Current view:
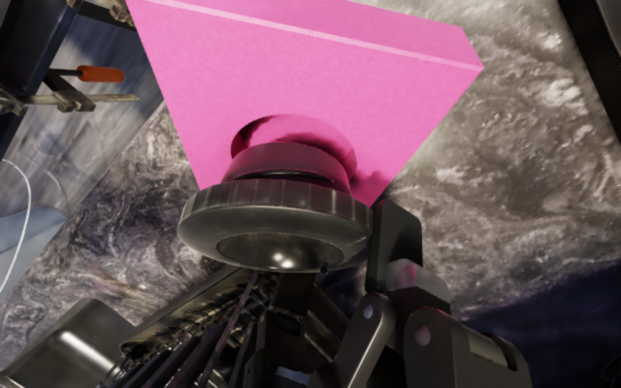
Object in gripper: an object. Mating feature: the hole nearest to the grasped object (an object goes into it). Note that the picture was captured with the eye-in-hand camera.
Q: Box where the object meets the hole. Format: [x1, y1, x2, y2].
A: [140, 50, 400, 310]
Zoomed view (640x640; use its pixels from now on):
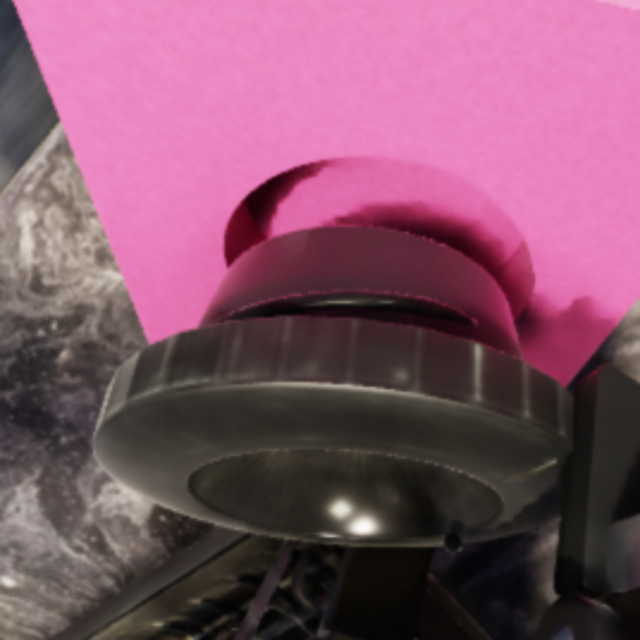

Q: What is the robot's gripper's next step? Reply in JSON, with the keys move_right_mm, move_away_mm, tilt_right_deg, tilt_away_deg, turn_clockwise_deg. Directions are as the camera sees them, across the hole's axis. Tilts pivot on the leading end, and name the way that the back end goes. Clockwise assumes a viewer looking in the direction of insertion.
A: {"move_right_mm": 2.5, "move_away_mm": 1.8, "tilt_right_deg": 0, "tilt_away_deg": -2, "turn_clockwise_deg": 0}

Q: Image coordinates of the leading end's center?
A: (366, 320)

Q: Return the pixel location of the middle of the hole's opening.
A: (381, 280)

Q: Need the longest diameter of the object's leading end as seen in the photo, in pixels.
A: 292

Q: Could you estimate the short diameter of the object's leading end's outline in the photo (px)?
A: 160

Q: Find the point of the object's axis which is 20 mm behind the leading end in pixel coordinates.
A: (358, 400)

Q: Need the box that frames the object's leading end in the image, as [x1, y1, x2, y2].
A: [220, 222, 510, 384]

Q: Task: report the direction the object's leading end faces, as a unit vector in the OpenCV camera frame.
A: [0.04, -0.87, 0.50]

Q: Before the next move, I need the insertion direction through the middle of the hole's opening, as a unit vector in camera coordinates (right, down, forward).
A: [0.04, -0.85, 0.52]

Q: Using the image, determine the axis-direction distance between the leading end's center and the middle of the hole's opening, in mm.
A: 13.3

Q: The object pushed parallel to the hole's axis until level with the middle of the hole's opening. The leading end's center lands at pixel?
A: (371, 274)
